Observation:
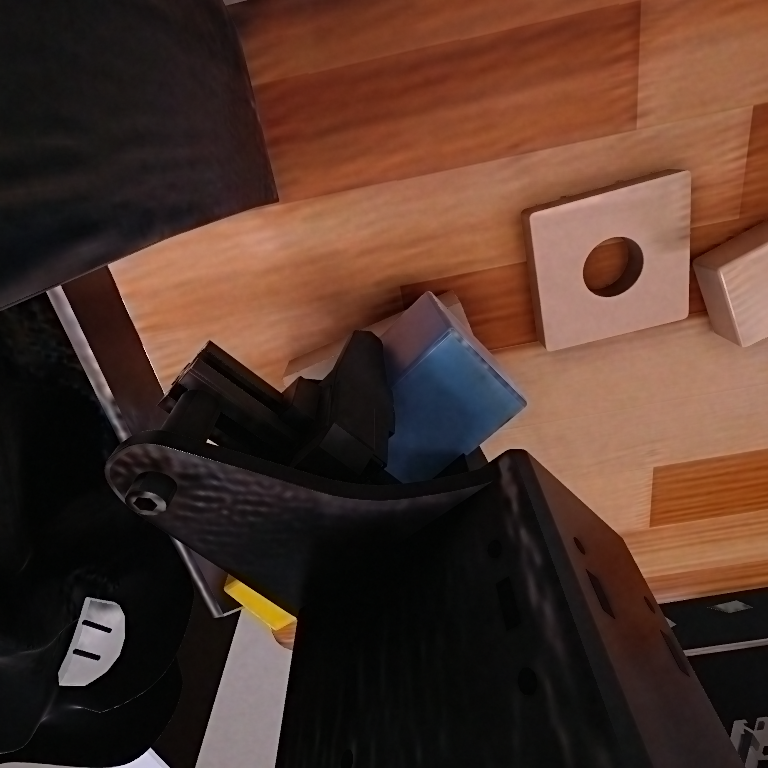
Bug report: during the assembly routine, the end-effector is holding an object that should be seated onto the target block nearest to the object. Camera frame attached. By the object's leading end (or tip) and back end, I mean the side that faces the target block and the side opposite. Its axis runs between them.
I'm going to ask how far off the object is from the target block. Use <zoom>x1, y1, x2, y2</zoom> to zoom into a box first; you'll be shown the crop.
<zoom>210, 120, 640, 550</zoom>
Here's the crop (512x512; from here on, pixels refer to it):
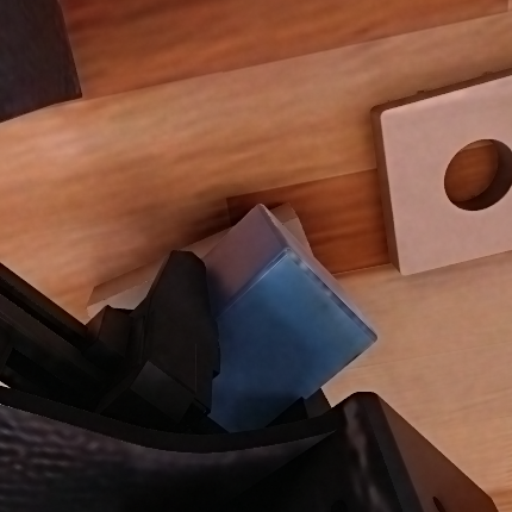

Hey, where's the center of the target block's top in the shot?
(210, 310)

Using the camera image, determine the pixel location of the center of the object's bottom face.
(209, 327)

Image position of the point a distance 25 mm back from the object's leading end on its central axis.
(221, 384)

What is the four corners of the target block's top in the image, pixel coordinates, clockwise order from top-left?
(83, 306), (299, 215), (336, 313), (134, 392)

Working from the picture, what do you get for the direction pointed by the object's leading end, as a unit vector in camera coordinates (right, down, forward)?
[-0.10, -0.45, 0.89]

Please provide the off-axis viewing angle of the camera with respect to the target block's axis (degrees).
26 degrees

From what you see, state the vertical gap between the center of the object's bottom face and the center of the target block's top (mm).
10.4 mm

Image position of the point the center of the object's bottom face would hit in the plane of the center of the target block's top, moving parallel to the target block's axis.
(208, 309)

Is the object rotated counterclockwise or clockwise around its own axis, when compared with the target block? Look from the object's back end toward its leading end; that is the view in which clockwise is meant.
Counterclockwise

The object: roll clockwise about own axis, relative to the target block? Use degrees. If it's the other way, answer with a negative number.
-21

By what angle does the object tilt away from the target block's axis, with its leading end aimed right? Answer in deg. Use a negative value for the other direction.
-4

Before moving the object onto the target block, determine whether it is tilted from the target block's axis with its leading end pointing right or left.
Left

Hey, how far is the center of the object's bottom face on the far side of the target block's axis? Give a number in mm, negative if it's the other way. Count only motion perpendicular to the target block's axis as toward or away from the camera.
-0.4

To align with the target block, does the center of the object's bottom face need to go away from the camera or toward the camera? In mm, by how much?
Away, 0.4 mm

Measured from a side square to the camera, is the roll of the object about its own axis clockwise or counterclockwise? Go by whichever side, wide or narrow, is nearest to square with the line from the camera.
Counterclockwise
